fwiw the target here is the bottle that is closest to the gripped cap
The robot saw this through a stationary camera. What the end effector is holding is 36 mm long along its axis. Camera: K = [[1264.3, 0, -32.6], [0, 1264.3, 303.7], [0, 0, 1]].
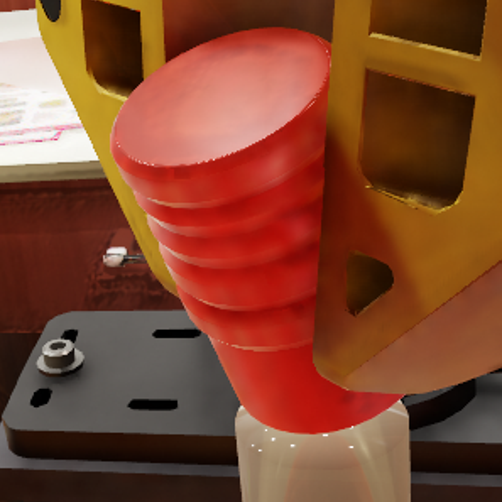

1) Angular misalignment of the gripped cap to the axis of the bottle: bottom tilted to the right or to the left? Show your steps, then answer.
Bottom at (329, 364)
30 mm back along its center line: (240, 148)
If it were straight, that would be at (314, 103)
The difference has a component of 75.4 px to the left
At about 10.75 px/mm, that's 75.4 / 10.75 = 7.0 mm
Its rear end leans asin(7.0 / 30) = 13° that way, so its bottom points to the right
Answer: Right
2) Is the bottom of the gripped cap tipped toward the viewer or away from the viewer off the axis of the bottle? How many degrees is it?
Away, 12°
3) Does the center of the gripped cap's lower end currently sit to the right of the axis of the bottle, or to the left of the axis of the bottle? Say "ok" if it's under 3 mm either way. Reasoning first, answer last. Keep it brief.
Bottom at (329, 364), bottle at (320, 419)
Gap along the axis ≈ 6.3 mm
Pushed straight on, it lands at (332, 412)
Its miss has a component of 12.6 px to the right
Scale that way ≈ 9.43 px/mm
Offset = 12.6 / 9.43 = 1.3 mm
Answer: ok
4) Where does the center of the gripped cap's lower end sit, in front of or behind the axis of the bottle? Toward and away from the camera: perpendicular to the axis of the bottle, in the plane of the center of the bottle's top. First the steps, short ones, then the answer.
Bottom at (329, 364), bottle at (320, 419)
Gap along the axis ≈ 6.3 mm
Pushed straight on, it lands at (332, 412)
Its miss has a component of 7.0 px away from the viewer
Scale that way ≈ 5.18 px/mm
Offset = 7.0 / 5.18 = 1.4 mm
Answer: Behind
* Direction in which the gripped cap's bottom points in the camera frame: [0.44, 0.71, 0.55]
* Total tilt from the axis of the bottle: 18°
